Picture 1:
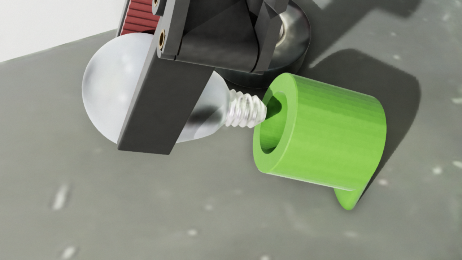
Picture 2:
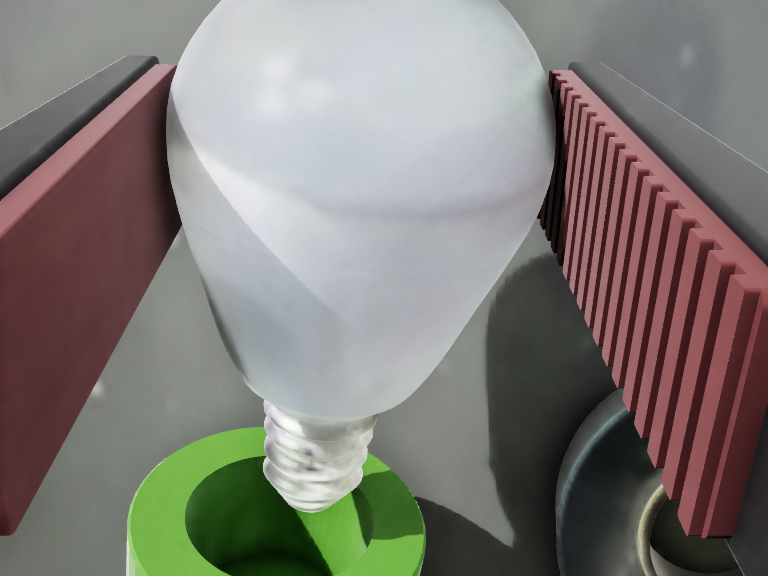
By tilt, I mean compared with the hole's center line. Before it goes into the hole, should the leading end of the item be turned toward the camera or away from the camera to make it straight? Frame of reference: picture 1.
away
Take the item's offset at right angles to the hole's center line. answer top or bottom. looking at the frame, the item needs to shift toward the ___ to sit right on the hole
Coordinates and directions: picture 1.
bottom
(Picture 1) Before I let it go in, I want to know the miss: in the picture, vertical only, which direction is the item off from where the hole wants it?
Up
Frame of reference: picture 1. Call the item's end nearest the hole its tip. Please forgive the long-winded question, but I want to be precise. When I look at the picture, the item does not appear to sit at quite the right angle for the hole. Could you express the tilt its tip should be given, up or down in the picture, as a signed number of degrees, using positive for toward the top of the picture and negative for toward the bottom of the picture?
-4°
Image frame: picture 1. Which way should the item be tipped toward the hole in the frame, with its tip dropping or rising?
dropping
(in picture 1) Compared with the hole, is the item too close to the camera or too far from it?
Too far
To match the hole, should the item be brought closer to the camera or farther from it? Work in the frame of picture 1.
Closer
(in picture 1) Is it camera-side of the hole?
No.
